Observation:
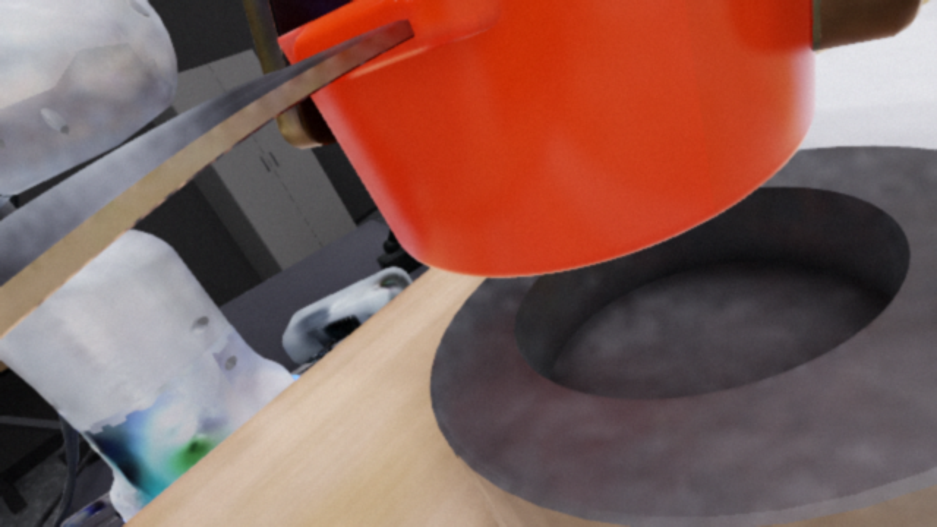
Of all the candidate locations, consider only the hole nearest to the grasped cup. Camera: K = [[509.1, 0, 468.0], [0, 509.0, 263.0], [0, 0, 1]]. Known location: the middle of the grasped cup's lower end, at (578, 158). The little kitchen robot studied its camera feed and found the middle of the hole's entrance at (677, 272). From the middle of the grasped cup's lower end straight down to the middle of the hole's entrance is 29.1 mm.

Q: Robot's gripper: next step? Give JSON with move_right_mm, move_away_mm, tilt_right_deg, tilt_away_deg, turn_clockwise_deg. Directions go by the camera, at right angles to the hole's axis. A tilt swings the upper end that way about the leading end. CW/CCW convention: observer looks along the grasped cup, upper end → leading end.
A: {"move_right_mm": 8.4, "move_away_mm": 9.1, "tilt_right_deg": -4, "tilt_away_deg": 8, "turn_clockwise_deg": 0}

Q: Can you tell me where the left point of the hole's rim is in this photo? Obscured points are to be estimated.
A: (514, 323)

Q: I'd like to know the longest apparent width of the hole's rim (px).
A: 405 px

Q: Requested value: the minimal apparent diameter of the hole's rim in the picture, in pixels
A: 193 px

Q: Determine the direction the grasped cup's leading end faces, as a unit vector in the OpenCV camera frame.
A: [0.38, 0.78, 0.49]

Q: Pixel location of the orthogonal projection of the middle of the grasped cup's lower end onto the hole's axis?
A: (625, 123)

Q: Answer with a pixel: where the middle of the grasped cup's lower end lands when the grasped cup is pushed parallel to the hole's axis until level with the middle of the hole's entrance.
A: (638, 312)

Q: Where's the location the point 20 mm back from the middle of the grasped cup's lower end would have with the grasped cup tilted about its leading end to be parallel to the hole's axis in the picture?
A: (527, 27)

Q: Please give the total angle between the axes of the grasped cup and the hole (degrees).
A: 9 degrees
